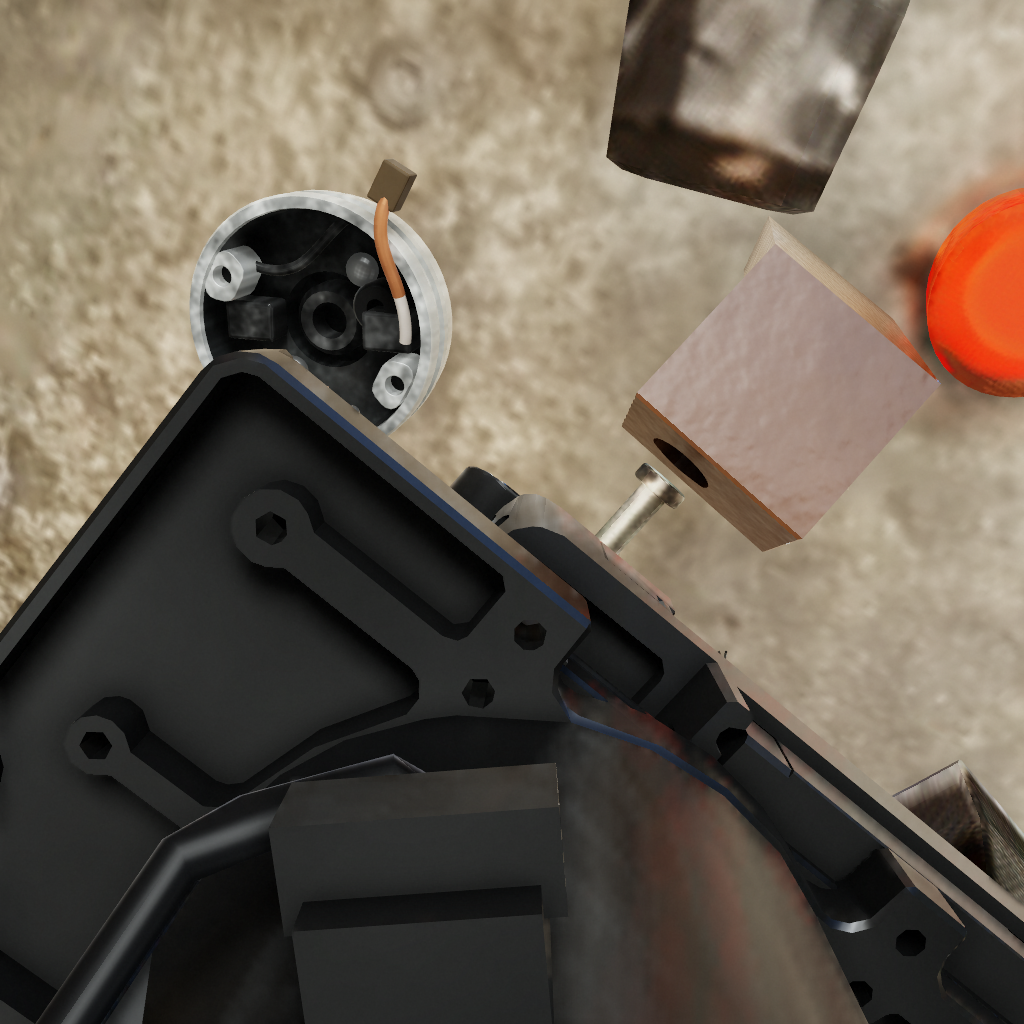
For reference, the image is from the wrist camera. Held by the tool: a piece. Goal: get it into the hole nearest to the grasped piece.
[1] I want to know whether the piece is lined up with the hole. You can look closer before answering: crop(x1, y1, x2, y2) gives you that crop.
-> crop(600, 400, 760, 560)
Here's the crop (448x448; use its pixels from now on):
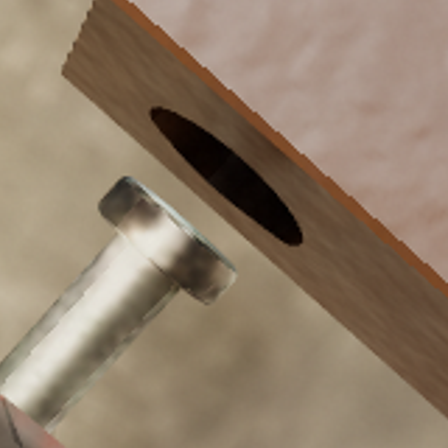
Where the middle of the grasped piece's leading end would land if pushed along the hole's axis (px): (228, 174)
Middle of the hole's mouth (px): (227, 174)
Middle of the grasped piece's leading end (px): (184, 221)
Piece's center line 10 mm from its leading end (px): (77, 340)
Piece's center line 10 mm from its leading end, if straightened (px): (77, 338)

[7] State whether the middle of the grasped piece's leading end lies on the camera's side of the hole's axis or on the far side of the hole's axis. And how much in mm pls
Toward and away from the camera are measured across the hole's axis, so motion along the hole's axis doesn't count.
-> 0 mm

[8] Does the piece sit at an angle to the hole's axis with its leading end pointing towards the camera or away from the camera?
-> Towards

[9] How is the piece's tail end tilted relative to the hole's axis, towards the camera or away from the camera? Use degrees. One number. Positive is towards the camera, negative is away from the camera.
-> -15
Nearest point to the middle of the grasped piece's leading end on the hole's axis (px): (184, 221)
